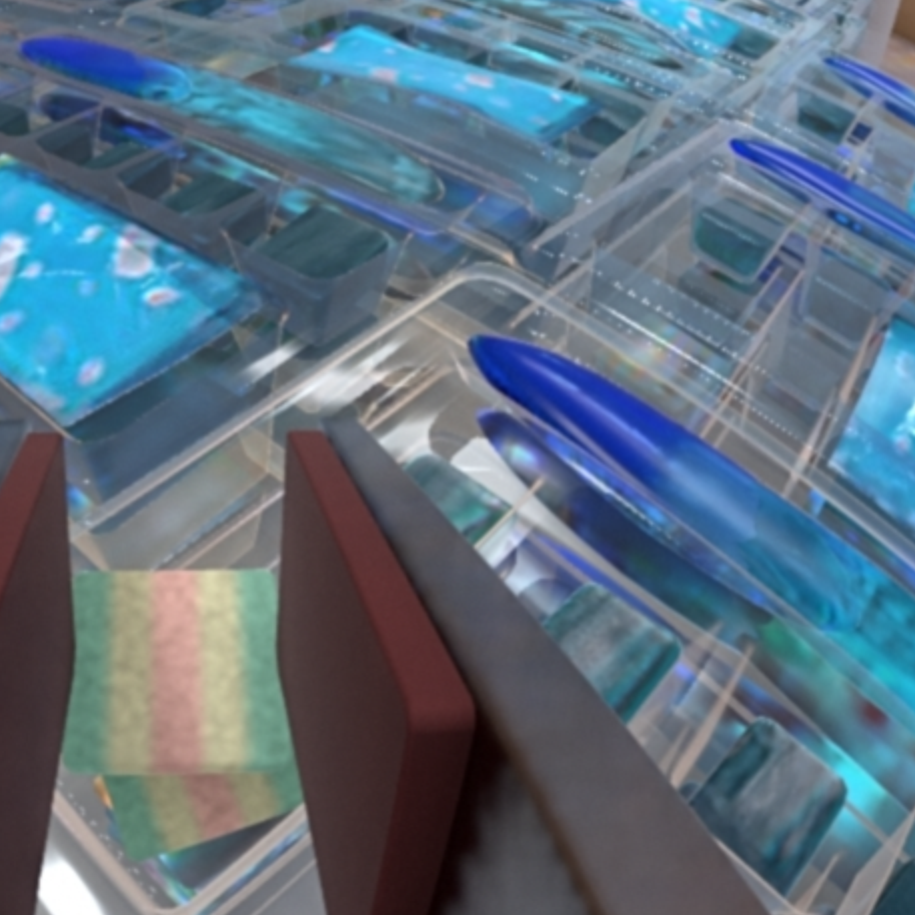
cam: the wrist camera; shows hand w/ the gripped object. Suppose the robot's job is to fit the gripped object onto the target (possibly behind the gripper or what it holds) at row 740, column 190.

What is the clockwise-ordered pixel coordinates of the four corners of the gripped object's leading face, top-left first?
(75, 584), (272, 582), (290, 773), (64, 776)
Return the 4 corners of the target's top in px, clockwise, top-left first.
(73, 686), (245, 631), (318, 795), (127, 860)
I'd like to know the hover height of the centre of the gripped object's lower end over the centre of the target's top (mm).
12.5
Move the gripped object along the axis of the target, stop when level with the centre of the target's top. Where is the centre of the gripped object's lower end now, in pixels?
(185, 726)
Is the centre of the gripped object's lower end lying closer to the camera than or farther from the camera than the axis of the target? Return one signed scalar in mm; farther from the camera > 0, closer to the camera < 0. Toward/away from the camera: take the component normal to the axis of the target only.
1.8
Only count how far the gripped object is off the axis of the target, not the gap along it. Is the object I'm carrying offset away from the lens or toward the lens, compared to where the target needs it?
It's offset away from the lens.
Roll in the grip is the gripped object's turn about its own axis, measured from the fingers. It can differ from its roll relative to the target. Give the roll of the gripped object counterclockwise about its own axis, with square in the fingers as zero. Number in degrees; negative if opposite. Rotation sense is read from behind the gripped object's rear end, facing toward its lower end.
0.4
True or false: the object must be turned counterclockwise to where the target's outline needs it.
True
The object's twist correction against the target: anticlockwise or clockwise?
The twist correction is anticlockwise.
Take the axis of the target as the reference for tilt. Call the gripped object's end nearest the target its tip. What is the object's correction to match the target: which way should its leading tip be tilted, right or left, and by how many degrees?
Right, 5.4 degrees
